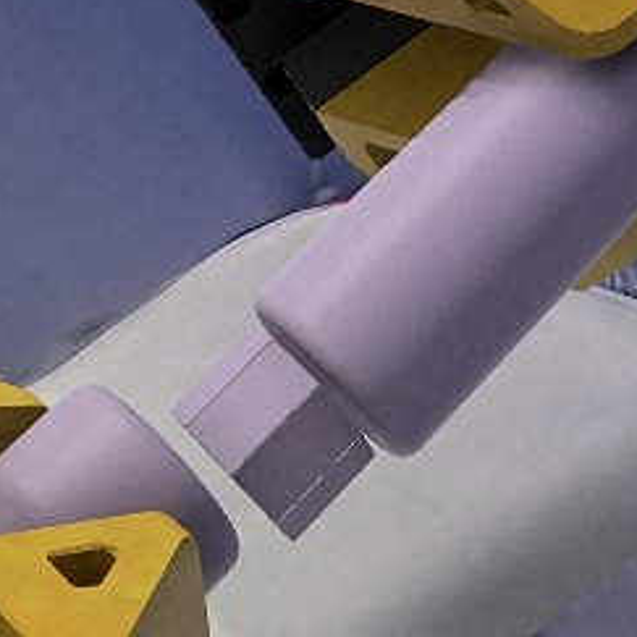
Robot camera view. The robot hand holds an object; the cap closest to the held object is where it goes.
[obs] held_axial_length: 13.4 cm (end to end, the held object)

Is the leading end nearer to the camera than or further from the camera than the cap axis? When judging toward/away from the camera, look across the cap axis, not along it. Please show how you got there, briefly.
Leading end at (230, 476), cap at (165, 464)
Gap along the axis ≈ 4.3 mm
Pushed straight in, it lands at (197, 510)
Its miss has a component of 7.3 px further from the camera
Scale that way ≈ 1.52 px/mm
Offset = 7.3 / 1.52 = 4.8 mm
Final answer: further
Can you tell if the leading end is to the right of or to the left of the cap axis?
right
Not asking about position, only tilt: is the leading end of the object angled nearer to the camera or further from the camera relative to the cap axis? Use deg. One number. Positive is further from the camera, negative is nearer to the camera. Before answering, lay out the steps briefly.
Leading end at (230, 476)
50 mm back along its center line: (577, 119)
If it were straight, that would be at (559, 142)
The difference has a component of 34.6 px nearer to the camera
At about 4.36 px/mm, that's 34.6 / 4.36 = 7.9 mm
Its back end leans asin(7.9 / 50) = 9° that way, so its leading end points further from the camera
Final answer: 9
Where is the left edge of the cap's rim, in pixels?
(97, 389)
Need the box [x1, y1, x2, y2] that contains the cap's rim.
[97, 388, 235, 539]
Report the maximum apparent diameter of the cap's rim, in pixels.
202
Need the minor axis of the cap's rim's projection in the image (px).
29
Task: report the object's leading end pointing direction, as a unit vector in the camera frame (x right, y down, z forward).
[-0.70, 0.66, -0.26]
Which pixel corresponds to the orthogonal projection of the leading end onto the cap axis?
(199, 430)
